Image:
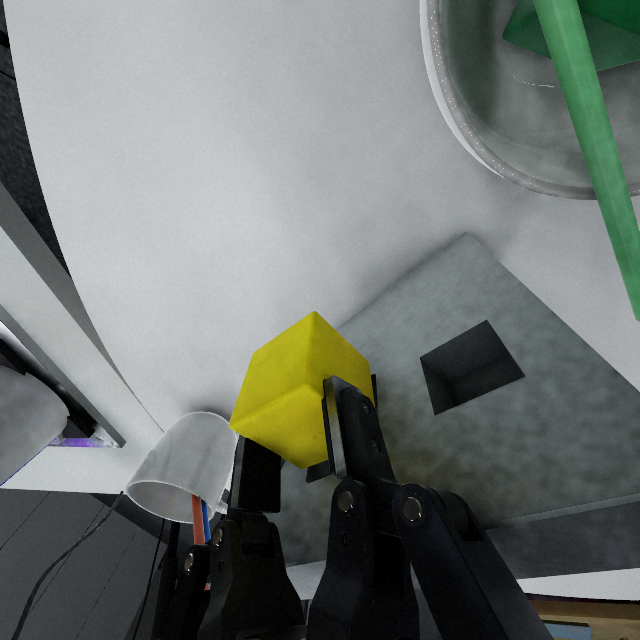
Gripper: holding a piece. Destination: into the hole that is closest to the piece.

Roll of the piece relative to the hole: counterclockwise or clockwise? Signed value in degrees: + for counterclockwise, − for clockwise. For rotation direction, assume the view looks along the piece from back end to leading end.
+1.3
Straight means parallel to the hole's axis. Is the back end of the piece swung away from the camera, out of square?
No
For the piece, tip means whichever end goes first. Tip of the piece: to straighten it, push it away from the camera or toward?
Toward
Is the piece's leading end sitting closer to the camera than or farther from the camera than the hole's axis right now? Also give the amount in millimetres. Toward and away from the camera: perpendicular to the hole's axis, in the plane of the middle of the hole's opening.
0.0 mm
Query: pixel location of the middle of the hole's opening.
(342, 425)
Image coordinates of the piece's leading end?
(337, 413)
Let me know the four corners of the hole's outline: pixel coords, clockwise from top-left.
(317, 406), (375, 372), (380, 455), (304, 485)
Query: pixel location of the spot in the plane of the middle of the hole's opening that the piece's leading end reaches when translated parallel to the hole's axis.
(346, 419)
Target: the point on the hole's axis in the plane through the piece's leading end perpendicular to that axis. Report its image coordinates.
(334, 419)
